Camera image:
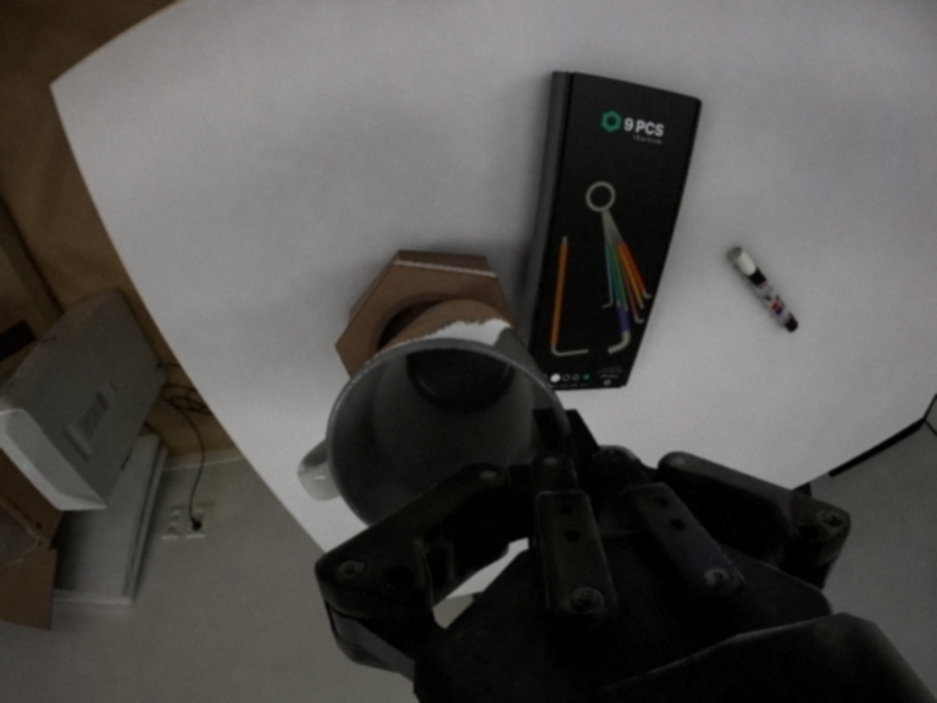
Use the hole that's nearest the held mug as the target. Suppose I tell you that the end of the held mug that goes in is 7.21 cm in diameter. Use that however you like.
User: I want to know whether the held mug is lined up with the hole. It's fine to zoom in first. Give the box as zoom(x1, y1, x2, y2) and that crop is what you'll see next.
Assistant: zoom(260, 250, 580, 570)
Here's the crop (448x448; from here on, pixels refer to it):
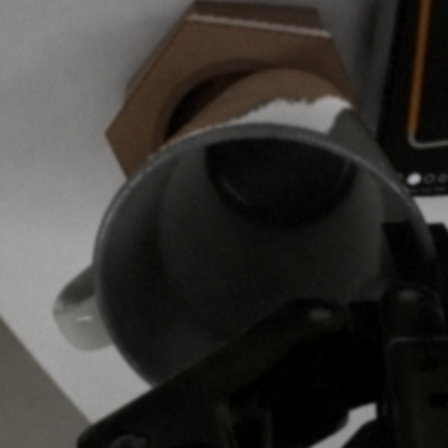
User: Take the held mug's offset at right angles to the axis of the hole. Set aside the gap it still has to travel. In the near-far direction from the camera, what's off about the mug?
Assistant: It's too near the camera.
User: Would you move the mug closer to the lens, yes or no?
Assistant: No
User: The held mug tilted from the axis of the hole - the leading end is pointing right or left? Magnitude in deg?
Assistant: right, 4 deg
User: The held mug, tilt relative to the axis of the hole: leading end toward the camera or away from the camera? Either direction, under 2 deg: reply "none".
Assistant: none
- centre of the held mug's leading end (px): (282, 150)
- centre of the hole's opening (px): (243, 151)
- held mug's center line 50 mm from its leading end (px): (277, 189)
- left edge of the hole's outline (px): (162, 149)
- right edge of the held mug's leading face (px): (364, 152)
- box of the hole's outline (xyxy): [163, 71, 324, 225]
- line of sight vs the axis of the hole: 16 deg
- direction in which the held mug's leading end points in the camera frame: [0.02, -0.26, 0.96]
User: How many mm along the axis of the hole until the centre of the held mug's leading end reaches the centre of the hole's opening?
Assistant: Hard to tell at this size: about 0 to 25 mm. A closer look would settle it.
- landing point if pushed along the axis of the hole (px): (281, 140)
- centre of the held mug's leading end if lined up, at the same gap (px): (242, 160)
